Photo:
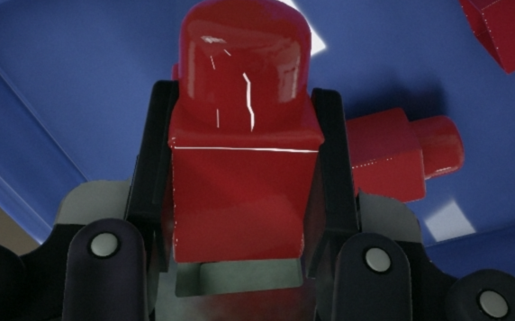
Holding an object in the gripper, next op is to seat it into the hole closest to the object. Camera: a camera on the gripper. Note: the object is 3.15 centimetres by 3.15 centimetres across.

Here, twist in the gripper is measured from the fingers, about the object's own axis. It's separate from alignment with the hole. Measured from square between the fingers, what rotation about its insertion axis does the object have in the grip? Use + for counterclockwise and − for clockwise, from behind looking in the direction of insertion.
6°

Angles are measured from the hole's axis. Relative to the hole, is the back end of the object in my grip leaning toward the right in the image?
Yes

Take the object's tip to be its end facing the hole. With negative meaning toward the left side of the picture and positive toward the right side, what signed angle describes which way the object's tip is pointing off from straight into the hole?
-10°

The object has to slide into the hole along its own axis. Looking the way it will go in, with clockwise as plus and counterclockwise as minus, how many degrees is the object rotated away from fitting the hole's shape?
-4°

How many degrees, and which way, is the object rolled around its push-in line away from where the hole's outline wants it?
4° counterclockwise.

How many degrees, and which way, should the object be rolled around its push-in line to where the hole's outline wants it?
4° clockwise.
